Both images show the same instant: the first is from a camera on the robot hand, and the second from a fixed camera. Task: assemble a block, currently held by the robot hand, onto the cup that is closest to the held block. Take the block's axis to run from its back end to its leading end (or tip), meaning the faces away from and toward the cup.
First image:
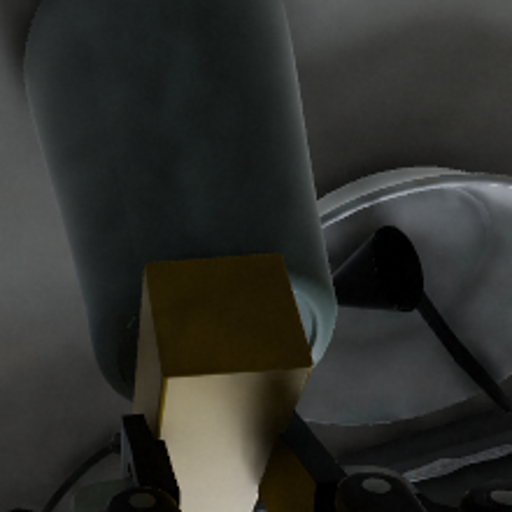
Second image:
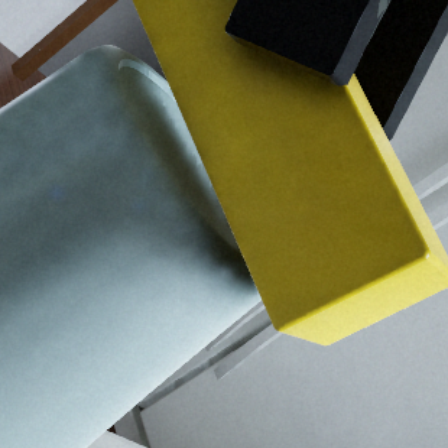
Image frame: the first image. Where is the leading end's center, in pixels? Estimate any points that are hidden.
(190, 376)

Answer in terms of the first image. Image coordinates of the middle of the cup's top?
(215, 346)

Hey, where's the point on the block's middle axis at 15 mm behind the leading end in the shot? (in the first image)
(201, 430)

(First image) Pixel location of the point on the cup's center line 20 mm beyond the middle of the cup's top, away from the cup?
(229, 413)

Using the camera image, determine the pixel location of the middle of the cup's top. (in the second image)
(194, 162)

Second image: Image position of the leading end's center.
(213, 142)

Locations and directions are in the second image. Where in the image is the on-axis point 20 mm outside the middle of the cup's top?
(278, 99)

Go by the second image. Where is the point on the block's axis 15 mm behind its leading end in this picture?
(284, 99)

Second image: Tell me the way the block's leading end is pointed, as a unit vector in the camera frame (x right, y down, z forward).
[-0.82, 0.45, 0.36]

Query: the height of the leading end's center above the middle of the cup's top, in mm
6.8

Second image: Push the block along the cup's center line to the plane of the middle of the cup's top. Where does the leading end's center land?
(184, 163)

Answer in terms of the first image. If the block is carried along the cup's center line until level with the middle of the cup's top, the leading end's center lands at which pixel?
(187, 354)

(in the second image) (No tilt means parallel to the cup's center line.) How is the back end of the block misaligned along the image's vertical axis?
Tilted down

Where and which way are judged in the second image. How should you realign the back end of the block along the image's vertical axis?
Tilt it up

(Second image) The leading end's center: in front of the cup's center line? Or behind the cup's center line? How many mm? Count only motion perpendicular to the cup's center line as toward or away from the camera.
7.0 mm in front
